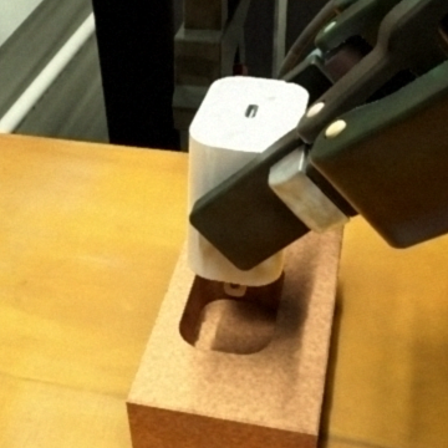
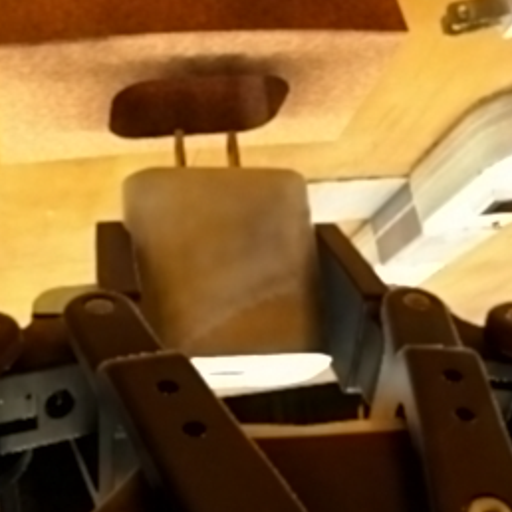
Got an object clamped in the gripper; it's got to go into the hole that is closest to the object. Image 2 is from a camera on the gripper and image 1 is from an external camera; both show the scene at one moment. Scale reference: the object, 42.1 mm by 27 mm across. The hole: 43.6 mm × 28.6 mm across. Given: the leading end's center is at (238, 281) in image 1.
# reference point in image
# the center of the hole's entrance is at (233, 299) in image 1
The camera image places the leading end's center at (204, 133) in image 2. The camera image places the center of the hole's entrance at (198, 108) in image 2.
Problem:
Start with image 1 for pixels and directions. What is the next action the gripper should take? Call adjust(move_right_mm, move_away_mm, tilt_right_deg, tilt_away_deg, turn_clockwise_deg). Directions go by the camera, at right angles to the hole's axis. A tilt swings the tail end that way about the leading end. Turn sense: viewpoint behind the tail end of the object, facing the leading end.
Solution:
adjust(-1.5, 0.1, -3, -5, 0)
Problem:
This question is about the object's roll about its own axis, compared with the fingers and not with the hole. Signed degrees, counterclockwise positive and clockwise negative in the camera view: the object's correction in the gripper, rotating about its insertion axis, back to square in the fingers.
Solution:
2°
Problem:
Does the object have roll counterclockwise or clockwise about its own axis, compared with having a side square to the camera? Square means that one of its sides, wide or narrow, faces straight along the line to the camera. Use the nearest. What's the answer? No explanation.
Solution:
Clockwise
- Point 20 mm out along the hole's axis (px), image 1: (233, 251)
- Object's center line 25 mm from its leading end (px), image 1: (243, 214)
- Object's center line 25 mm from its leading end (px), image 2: (214, 230)
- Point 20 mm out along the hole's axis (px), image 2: (213, 182)
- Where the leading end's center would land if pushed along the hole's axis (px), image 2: (198, 105)
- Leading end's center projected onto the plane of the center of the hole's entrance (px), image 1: (238, 300)
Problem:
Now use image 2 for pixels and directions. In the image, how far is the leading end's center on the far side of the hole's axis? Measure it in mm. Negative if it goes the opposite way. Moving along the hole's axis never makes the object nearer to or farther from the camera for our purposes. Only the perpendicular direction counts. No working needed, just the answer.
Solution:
-1.5
